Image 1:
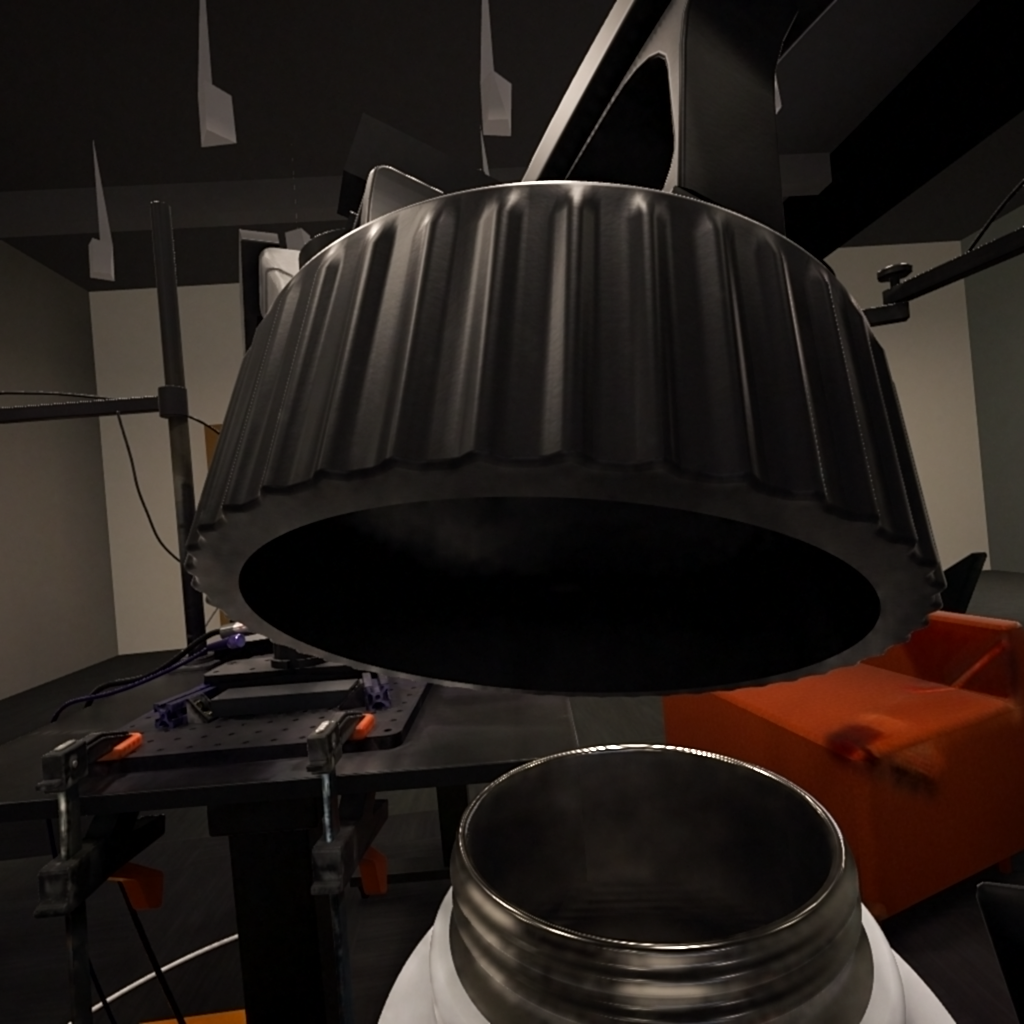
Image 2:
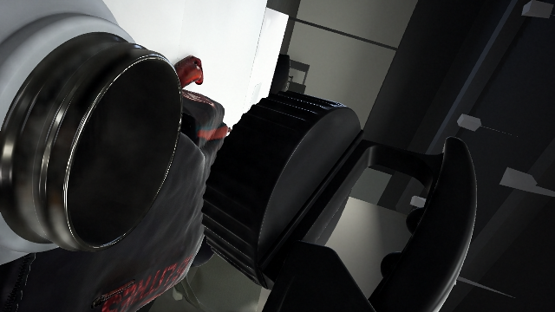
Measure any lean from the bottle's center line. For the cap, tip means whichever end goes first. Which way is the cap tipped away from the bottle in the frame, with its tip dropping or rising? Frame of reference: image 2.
rising

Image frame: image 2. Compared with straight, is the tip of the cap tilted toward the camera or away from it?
The tip is tilted 27° away from the camera.

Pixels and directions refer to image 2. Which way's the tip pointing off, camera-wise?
Away from the camera.

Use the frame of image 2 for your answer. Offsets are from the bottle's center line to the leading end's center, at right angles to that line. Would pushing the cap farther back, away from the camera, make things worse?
Yes

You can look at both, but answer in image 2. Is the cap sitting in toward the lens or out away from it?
out

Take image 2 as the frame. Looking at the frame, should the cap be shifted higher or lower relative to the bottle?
Lower

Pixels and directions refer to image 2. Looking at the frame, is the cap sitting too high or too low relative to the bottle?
Too high

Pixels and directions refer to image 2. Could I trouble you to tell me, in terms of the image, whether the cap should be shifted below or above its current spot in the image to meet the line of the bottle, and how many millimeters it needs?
Below, 5.4 mm
